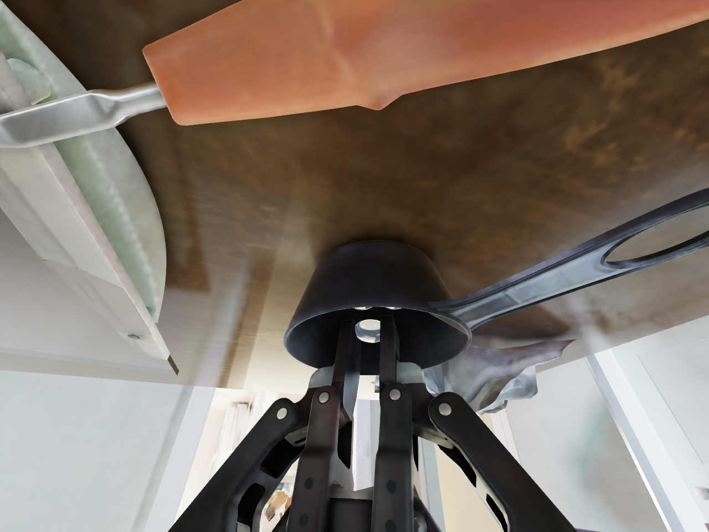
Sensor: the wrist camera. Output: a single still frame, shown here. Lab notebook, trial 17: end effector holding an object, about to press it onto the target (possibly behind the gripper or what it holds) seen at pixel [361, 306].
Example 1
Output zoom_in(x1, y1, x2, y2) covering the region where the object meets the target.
zoom_in(320, 280, 420, 380)
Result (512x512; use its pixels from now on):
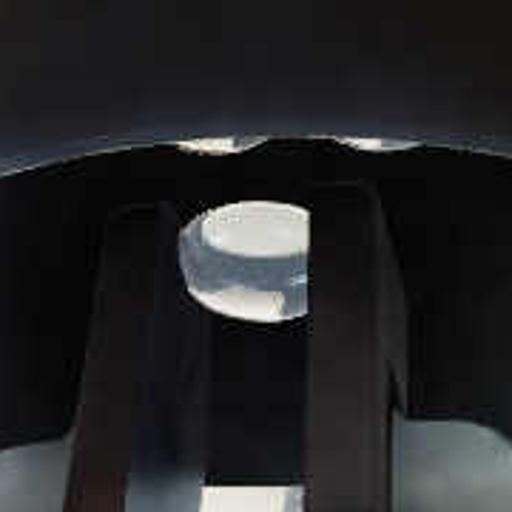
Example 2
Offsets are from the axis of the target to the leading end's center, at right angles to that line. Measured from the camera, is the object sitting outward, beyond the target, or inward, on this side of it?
Inward
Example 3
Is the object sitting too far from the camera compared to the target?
No
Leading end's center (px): (260, 231)
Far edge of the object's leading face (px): (259, 265)
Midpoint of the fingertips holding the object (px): (261, 249)
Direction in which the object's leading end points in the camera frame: [0.04, -0.79, 0.62]
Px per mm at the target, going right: 8.5
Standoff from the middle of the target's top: 12.8 mm
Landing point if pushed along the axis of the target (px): (258, 129)
